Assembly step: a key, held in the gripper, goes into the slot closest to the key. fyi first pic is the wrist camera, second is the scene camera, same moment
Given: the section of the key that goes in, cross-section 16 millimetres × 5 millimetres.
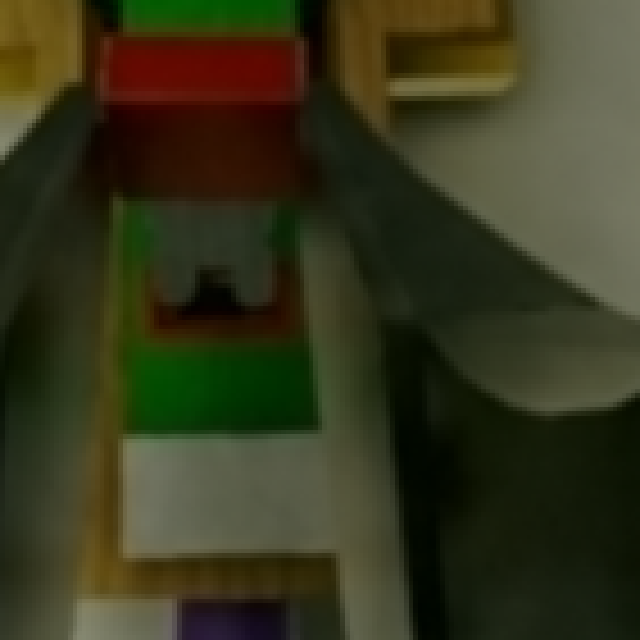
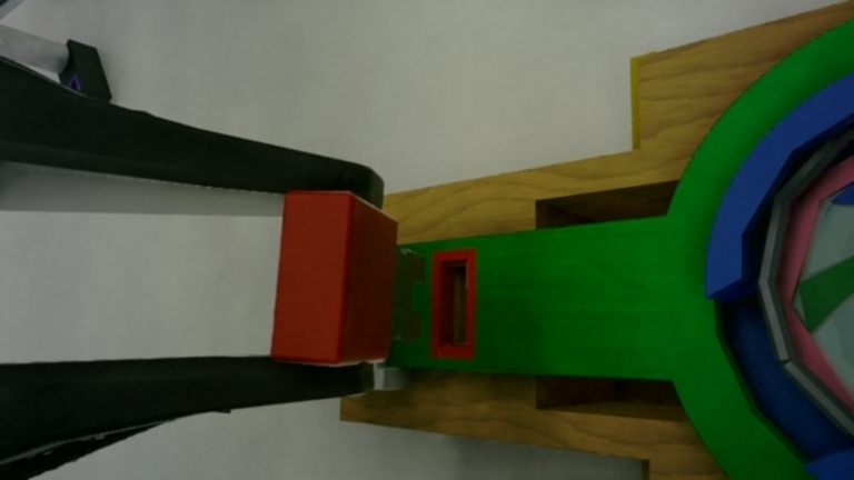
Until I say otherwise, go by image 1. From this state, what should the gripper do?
Tilt the key's tail end 27° toward the bottom of the picture, pivoting on its leading end. Twist it 3° anticlockwise, as seen from its tail end. Then guide it straight in.

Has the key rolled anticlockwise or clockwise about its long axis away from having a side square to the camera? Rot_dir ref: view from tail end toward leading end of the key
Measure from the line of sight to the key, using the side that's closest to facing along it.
Clockwise

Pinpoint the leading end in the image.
(215, 296)

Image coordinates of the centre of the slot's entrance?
(218, 299)

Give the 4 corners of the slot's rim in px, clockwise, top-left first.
(158, 278), (276, 274), (279, 321), (160, 324)

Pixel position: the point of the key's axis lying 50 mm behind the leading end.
(202, 75)

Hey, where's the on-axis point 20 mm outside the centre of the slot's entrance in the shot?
(214, 298)

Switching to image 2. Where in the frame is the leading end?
(415, 299)

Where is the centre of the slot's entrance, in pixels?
(452, 303)

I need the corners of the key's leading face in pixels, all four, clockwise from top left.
(410, 262), (426, 263), (421, 336), (405, 335)

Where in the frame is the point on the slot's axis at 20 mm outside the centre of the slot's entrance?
(386, 296)

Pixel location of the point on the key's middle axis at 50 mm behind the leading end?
(316, 277)

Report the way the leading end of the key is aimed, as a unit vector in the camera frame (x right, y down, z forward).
[0.24, 0.14, 0.96]

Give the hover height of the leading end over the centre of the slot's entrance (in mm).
12.1 mm

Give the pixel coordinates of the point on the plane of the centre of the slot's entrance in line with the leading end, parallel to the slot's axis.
(454, 302)

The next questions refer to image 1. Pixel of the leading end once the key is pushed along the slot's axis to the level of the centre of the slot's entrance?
(217, 297)
